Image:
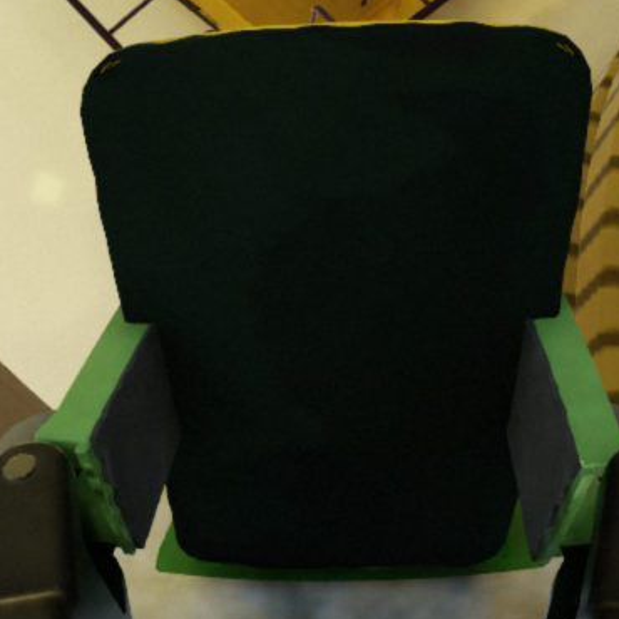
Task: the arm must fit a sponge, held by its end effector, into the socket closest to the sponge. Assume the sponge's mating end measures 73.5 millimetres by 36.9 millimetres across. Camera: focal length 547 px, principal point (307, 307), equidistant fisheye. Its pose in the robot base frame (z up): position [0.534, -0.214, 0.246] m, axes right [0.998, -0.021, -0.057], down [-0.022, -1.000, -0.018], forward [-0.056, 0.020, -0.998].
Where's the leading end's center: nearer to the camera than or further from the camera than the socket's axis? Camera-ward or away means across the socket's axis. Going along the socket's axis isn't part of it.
Nearer
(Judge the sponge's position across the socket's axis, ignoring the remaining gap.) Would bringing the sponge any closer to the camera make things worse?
Yes
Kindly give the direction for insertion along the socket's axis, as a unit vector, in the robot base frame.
[0.00, -0.96, -0.28]
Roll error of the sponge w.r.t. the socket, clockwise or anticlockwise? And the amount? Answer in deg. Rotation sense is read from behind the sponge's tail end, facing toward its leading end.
Clockwise, 1 deg
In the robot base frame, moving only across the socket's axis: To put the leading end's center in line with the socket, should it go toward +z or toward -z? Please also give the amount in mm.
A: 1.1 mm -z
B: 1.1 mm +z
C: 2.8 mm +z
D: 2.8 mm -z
D
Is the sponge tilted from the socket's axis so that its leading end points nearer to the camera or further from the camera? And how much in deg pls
Further, 12 deg
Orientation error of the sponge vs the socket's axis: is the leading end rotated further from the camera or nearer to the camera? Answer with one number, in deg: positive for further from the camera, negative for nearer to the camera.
12
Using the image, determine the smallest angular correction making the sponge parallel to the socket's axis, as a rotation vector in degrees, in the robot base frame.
[-12, 0, 0]
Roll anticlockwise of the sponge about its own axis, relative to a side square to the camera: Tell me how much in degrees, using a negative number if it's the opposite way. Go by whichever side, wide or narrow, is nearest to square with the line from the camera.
-1
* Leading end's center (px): (342, 515)
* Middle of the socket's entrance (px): (351, 517)
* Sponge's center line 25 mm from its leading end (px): (341, 439)
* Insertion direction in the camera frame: [0.04, 0.96, 0.26]
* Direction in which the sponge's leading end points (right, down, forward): [0.05, 0.89, 0.46]
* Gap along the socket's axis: 2.9 mm
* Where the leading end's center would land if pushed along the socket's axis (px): (342, 524)
